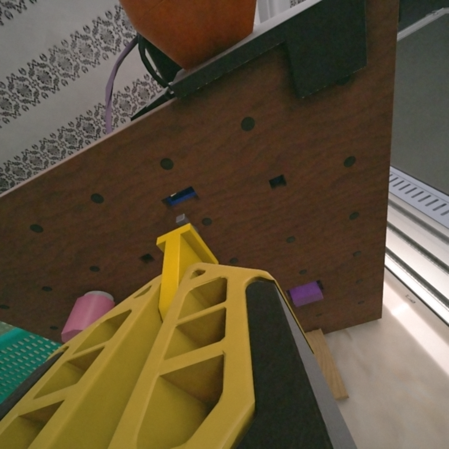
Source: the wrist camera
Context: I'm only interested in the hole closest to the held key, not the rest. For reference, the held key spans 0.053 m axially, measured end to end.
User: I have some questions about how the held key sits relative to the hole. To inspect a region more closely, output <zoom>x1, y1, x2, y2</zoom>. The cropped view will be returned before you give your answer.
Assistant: <zoom>110, 170, 260, 320</zoom>
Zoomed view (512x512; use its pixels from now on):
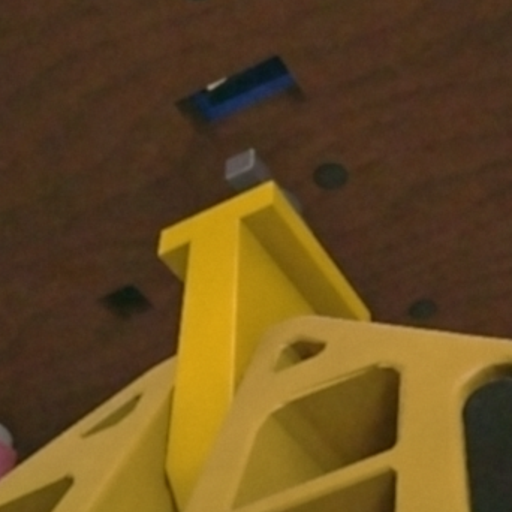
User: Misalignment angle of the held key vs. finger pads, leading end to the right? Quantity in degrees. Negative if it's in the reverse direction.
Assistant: -1
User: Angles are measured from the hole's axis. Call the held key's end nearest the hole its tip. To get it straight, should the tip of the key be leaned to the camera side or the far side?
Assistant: Lean it 4° to the camera side.
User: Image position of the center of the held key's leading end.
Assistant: (271, 196)
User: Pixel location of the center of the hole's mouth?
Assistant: (240, 101)
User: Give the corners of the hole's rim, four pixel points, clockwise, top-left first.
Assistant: (173, 103), (278, 55), (306, 99), (206, 144)
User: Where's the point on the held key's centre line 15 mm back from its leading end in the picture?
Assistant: (271, 275)
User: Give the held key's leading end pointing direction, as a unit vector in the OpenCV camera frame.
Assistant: [-0.12, -0.60, 0.79]
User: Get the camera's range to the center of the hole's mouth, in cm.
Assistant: 12.3 cm
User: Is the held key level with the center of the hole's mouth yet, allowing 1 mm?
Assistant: no
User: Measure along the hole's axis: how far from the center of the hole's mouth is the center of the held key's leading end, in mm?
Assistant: 21.9 mm
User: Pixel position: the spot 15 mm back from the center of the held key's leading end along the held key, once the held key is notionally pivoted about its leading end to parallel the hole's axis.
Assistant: (270, 282)
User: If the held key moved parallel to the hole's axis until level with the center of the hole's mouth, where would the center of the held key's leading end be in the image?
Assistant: (271, 100)
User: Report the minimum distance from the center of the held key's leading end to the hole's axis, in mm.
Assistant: 4.6
